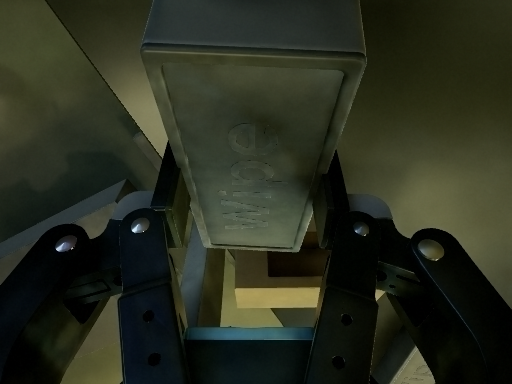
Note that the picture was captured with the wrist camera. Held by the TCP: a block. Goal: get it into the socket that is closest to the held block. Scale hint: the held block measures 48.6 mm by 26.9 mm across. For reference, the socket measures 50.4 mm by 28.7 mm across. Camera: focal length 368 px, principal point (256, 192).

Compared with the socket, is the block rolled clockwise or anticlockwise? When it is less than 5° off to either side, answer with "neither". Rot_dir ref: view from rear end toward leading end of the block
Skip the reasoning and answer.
neither

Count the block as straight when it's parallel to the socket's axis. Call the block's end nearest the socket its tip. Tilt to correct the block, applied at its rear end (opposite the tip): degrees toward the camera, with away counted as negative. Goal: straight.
-4°

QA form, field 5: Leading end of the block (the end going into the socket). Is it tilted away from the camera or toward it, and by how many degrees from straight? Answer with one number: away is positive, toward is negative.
4°

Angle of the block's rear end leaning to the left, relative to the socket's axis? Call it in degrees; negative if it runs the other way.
-1

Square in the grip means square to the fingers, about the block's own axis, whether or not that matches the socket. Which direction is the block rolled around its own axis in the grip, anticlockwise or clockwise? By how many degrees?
3° clockwise
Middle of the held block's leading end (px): (252, 226)
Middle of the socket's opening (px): (309, 253)
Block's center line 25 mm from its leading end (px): (252, 205)
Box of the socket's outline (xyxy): [266, 231, 355, 277]
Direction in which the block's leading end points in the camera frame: [-0.01, 0.47, 0.88]
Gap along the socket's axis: 0.0326 m
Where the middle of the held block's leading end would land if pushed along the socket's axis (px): (252, 250)
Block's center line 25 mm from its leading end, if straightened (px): (252, 202)
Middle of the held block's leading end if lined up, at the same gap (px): (317, 229)
